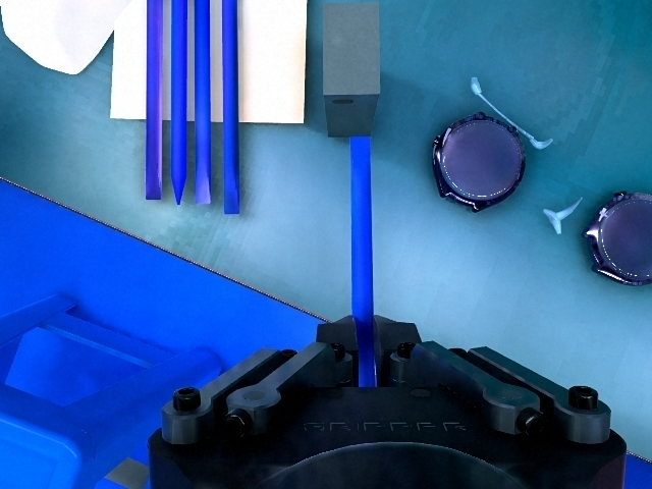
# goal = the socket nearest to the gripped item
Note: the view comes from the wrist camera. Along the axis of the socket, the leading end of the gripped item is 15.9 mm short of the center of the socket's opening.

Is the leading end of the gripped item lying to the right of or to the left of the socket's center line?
Right

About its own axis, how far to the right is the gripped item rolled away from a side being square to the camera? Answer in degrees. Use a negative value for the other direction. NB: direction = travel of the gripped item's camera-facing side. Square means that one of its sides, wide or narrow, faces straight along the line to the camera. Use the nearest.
0

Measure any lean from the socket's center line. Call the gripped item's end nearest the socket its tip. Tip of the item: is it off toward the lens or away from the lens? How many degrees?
Away from the lens, 13°

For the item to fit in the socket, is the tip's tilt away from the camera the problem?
Yes

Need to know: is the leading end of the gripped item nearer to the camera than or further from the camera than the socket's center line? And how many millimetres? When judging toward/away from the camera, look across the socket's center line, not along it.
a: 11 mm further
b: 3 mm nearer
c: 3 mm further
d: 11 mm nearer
b

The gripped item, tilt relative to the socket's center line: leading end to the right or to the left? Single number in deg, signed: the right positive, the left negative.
0
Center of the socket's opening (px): (342, 101)
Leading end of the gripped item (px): (360, 136)
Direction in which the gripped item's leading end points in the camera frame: [0.00, -0.96, 0.27]
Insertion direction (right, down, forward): [-0.01, -1.00, 0.04]
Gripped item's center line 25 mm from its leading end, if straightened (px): (360, 196)
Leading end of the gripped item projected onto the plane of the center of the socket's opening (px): (359, 99)
